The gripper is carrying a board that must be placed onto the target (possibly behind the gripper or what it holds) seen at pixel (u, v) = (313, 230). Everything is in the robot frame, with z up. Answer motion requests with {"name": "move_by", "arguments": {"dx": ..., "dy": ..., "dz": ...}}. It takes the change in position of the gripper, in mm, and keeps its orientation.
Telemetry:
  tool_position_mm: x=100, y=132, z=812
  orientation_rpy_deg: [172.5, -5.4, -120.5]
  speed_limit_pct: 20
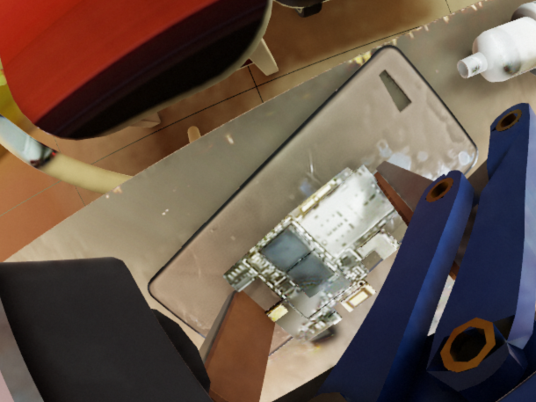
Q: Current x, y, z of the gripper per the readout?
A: x=100, y=132, z=812
